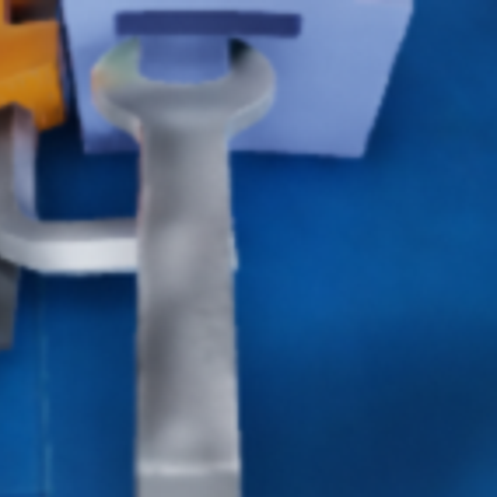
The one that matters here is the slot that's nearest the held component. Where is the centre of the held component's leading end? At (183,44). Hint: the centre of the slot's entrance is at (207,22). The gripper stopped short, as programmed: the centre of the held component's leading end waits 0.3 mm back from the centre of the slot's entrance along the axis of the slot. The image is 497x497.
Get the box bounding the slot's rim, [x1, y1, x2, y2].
[112, 12, 304, 38]
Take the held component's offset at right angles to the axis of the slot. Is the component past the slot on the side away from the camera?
Yes
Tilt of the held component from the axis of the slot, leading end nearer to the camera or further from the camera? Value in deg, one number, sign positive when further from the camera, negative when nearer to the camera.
7
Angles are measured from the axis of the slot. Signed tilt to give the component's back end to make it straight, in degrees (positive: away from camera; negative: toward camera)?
+7°
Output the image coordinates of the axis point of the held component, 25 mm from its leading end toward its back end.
(183,128)
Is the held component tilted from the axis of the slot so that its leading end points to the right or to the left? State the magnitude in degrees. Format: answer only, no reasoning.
0°
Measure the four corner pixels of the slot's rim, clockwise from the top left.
(112,12), (304,14), (299,38), (114,36)
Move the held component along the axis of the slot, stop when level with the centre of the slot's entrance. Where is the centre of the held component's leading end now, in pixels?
(183,43)
